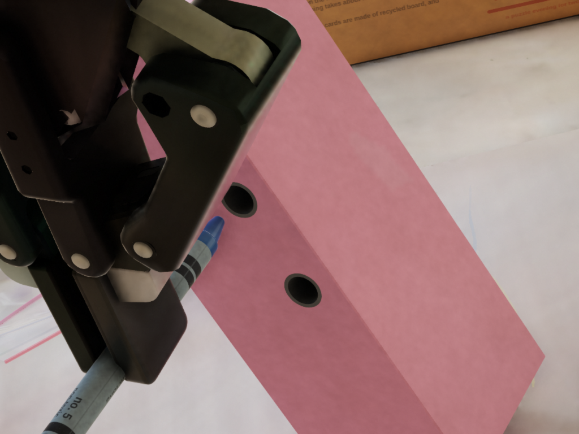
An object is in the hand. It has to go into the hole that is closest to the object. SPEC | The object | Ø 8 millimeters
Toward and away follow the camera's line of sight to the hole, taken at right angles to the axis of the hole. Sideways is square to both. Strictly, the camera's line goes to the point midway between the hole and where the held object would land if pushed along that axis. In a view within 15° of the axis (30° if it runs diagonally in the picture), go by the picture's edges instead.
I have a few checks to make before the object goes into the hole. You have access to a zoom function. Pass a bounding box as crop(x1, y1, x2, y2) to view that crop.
crop(130, 170, 280, 320)
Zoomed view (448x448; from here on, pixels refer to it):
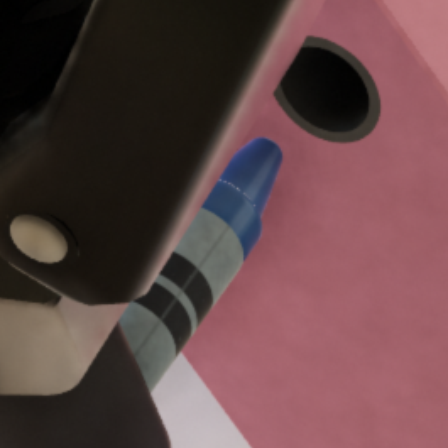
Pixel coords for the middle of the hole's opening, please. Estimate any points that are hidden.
(324,89)
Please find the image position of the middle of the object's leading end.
(270,145)
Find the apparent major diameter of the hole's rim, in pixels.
101 px
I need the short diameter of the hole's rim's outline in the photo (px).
71 px
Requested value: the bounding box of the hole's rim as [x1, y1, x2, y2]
[279, 46, 369, 132]
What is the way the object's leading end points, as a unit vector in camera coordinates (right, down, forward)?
[0.42, -0.62, 0.67]
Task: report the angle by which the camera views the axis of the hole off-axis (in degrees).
45 degrees
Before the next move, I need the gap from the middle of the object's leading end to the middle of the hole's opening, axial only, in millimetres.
9 mm
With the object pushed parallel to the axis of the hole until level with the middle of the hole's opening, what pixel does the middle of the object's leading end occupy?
(321,87)
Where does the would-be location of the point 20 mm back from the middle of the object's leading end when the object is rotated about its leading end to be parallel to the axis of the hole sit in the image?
(156,276)
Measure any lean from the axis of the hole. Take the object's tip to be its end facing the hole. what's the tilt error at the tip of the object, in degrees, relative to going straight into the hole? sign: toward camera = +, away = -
+4°
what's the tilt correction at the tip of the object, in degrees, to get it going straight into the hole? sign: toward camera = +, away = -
-4°
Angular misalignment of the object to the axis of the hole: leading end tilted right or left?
left
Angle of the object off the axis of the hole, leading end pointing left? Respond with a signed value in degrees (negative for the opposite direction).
+4
